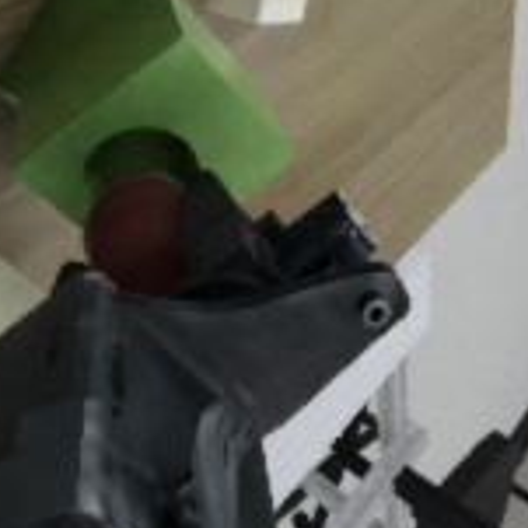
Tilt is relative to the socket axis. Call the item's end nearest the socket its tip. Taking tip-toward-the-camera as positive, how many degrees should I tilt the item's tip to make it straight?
-6 degrees
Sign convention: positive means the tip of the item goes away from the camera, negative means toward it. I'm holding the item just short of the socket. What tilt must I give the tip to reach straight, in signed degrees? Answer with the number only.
6
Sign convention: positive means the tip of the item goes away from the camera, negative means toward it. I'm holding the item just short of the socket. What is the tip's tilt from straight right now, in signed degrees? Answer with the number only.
-6
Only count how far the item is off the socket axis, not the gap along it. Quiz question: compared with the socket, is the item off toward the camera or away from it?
Away from it
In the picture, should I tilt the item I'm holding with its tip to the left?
No
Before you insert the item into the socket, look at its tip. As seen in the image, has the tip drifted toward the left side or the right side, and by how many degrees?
The left side, 7 degrees
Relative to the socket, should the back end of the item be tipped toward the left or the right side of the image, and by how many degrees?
Toward the left side, 7 degrees
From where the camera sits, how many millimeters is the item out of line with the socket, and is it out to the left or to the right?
2.7 mm, to the left
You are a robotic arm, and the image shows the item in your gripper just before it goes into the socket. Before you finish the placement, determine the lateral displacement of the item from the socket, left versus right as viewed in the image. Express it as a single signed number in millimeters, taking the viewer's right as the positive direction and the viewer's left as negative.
-2.7 mm
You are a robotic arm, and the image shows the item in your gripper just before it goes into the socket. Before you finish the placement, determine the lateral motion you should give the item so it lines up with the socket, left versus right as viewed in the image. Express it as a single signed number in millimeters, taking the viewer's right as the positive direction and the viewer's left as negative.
+2.7 mm
